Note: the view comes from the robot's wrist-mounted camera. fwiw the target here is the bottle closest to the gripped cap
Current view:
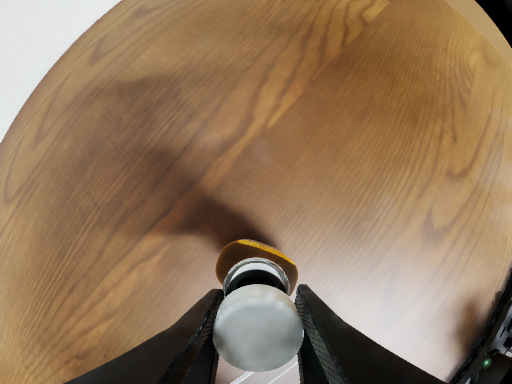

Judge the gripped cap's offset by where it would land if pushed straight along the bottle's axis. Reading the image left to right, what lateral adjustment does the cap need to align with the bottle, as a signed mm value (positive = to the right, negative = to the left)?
-0.7 mm

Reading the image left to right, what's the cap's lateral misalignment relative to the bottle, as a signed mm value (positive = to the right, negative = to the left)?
+0.7 mm

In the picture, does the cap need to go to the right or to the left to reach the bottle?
It needs to go to the left.

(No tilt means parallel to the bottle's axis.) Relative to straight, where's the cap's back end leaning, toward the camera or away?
It's leaning away from the camera.

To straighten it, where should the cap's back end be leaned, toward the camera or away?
It should be leaned toward the camera.

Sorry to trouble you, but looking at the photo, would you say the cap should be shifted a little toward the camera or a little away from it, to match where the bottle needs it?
toward

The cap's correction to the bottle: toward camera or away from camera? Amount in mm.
Toward camera, 7.2 mm.
